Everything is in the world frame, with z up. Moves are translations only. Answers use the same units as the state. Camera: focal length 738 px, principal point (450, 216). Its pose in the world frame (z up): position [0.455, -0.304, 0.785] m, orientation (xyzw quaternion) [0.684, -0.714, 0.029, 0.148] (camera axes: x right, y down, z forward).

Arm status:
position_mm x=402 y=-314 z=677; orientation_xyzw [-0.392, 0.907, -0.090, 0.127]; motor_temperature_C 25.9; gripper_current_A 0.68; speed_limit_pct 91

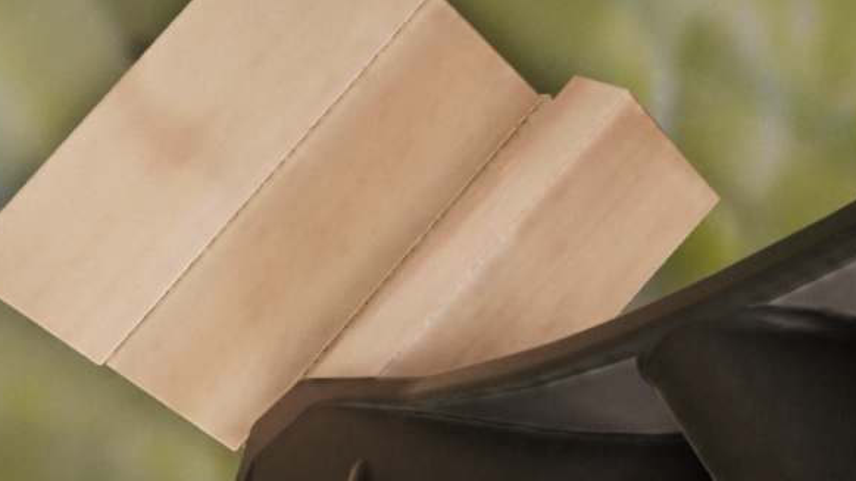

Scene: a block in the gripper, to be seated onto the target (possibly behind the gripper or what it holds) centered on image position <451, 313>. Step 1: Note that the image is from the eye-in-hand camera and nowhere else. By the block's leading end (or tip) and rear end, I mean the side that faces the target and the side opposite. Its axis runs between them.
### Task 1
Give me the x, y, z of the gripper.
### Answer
x=402 y=-314 z=677
